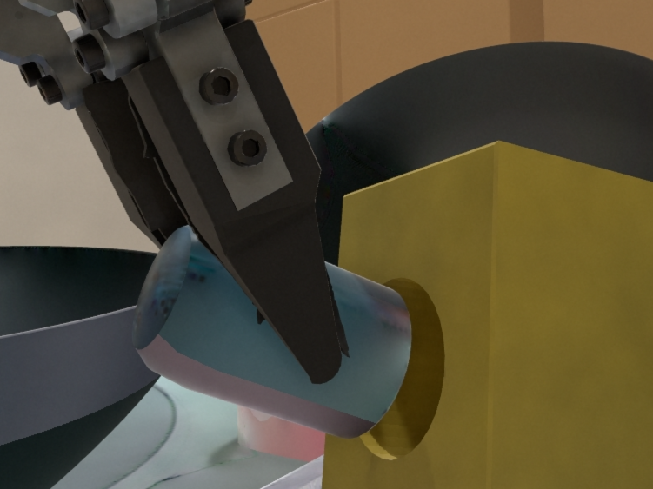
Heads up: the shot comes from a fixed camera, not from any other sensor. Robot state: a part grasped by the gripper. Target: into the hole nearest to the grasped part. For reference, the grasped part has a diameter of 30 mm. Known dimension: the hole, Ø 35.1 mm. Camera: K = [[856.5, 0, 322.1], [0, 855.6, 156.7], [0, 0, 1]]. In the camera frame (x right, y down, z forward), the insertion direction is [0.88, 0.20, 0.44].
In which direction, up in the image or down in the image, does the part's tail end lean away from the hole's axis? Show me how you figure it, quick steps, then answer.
Leading end at (366, 361)
30 mm back along its center line: (232, 313)
If it were straight, that would be at (224, 345)
The difference has a component of 32.8 px up in the image
At about 5.63 px/mm, that's 32.8 / 5.63 = 5.8 mm
Its tail end leans asin(5.8 / 30) = 11° that way, so its leading end points down in the image
Final answer: up
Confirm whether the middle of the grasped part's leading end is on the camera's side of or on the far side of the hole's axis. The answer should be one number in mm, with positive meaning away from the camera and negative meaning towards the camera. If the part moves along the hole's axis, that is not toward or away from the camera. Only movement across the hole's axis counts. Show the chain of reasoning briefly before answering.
Leading end at (366, 361), hole at (391, 366)
Gap along the axis ≈ 5.8 mm
Pushed straight in, it lands at (391, 364)
Its miss has a component of 0.4 px away from the camera
Scale that way ≈ 2.73 px/mm
Offset = 0.4 / 2.73 = 0.1 mm
Final answer: 0.1
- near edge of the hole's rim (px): (444, 372)
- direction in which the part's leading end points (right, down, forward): [0.83, 0.39, 0.39]
